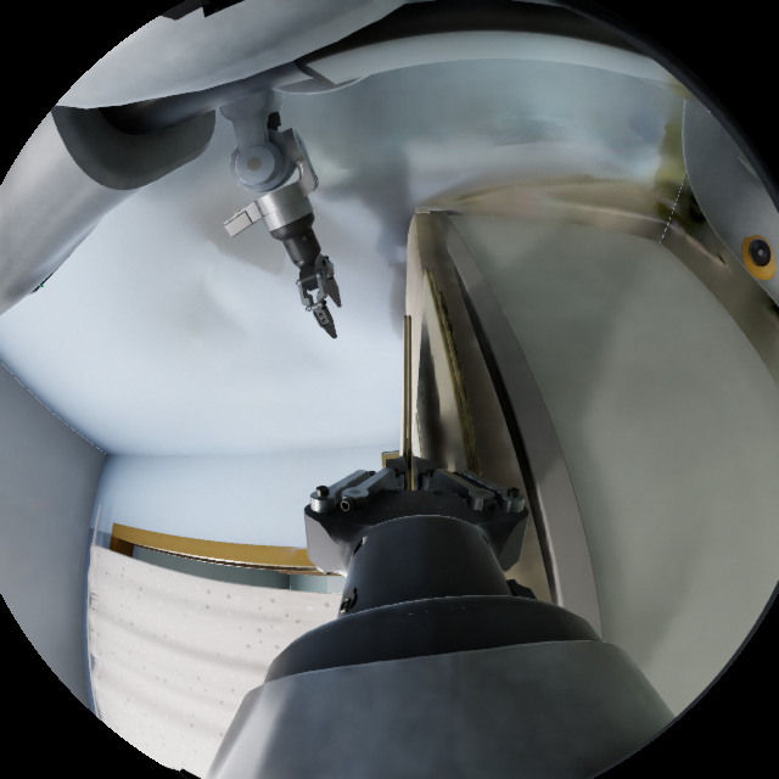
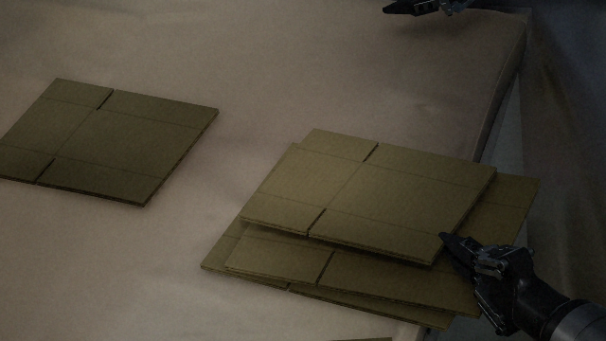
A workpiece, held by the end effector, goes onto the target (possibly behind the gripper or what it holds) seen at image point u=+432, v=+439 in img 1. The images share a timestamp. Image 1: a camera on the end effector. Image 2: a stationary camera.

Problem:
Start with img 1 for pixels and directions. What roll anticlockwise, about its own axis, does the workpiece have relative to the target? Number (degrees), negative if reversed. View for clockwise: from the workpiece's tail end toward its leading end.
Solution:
-3

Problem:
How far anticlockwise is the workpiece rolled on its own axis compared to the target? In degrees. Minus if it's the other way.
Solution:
-3

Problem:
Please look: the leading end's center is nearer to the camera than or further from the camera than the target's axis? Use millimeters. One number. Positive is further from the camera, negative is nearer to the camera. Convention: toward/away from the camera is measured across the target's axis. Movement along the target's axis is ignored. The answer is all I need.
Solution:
18.4

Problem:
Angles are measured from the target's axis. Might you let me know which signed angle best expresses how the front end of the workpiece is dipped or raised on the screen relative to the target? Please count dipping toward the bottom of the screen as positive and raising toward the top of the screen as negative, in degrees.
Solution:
+7°

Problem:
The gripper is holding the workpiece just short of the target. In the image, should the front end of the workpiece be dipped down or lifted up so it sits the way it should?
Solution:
up

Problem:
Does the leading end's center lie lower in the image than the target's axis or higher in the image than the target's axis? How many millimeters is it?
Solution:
1.8 mm higher
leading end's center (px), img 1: (407, 440)
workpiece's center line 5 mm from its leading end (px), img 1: (403, 440)
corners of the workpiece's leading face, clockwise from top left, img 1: (412, 314), (412, 519), (403, 522), (405, 403)
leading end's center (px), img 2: (369, 196)
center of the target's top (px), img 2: (384, 222)
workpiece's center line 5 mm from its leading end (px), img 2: (369, 191)
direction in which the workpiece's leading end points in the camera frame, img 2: [0.04, 0.83, 0.55]
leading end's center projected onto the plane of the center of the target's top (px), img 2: (371, 214)
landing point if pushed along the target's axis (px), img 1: (430, 438)
